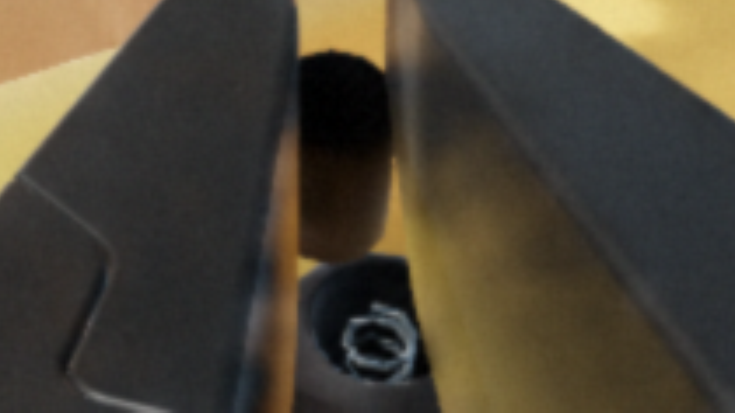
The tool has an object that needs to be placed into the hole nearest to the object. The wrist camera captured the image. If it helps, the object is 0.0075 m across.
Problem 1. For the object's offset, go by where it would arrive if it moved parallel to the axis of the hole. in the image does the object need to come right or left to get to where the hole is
right

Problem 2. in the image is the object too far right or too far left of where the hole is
too far left

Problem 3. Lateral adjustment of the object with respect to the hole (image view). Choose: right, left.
Right

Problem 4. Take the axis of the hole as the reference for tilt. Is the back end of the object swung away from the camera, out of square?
No

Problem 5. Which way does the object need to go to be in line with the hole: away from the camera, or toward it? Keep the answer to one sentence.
It needs to go toward the camera.

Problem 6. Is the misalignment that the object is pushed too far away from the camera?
Yes

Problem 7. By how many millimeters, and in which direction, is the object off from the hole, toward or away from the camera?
1.6 mm away from the camera
